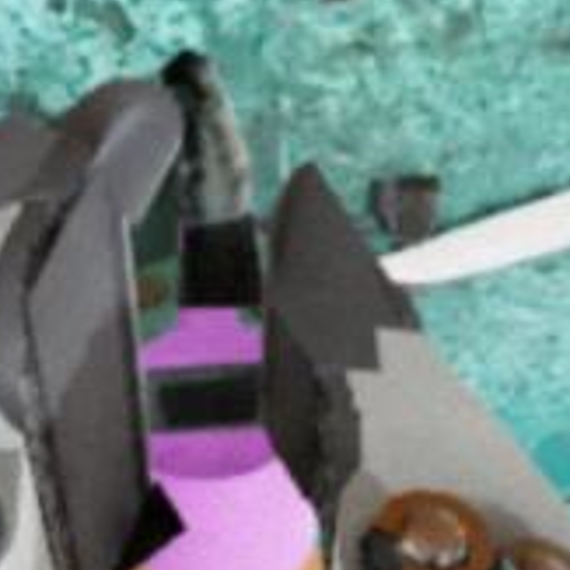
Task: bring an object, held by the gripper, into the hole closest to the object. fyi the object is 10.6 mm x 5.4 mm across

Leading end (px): [220, 295]
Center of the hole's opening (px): [210, 397]
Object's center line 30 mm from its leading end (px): [200, 128]
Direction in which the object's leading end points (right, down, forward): [0.10, 0.59, 0.80]
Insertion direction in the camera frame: [0.09, 0.75, 0.66]
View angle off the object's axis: 34°
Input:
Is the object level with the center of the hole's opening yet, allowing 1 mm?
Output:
No
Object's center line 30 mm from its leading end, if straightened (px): [203, 87]
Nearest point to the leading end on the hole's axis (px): [195, 254]
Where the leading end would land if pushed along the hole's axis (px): [232, 438]
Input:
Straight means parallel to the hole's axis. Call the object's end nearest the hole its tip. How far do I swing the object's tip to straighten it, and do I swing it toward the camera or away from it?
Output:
12°, toward the camera
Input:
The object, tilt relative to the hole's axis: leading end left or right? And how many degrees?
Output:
Right, 1°
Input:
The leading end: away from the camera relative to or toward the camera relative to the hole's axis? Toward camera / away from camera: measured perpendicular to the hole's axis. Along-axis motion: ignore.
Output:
Toward
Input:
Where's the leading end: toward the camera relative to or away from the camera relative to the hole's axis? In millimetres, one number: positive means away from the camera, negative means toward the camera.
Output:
-7.9
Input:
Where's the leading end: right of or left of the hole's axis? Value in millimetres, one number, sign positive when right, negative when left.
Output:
2.6
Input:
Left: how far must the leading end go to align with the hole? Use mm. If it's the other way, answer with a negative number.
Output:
2.6
